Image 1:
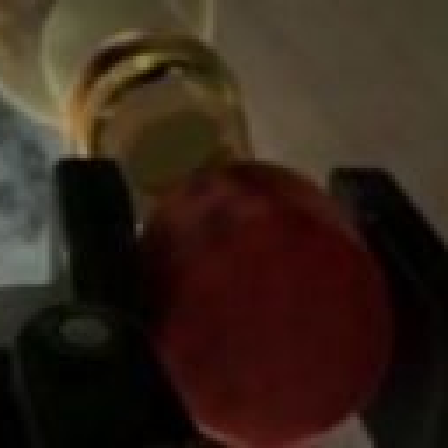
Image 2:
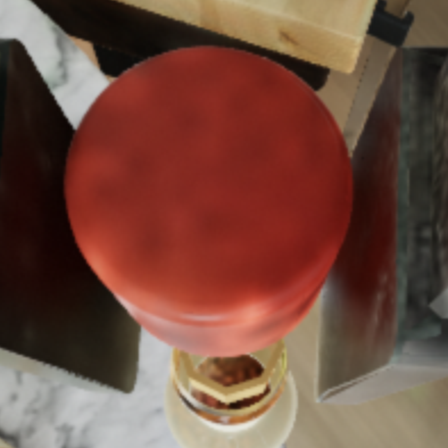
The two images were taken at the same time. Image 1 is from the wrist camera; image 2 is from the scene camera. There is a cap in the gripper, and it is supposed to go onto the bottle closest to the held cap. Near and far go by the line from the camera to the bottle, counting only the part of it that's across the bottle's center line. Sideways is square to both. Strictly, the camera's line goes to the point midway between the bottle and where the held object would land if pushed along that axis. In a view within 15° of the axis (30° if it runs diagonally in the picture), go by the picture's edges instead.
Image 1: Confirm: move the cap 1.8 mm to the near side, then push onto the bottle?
No. That move goes the wrong way. Move the cap 1.8 mm to the far side. Then push it straight on.
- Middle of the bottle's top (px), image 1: (186, 169)
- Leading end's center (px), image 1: (243, 270)
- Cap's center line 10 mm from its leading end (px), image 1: (268, 316)
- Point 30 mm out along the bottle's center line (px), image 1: (244, 271)
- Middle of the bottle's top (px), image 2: (230, 341)
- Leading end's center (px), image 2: (219, 248)
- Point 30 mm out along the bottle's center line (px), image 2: (227, 272)
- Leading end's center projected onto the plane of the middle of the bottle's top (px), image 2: (225, 333)
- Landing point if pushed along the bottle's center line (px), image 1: (179, 158)
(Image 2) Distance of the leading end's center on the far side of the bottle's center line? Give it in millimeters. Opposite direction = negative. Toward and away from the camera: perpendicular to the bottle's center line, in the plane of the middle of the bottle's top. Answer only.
1.6
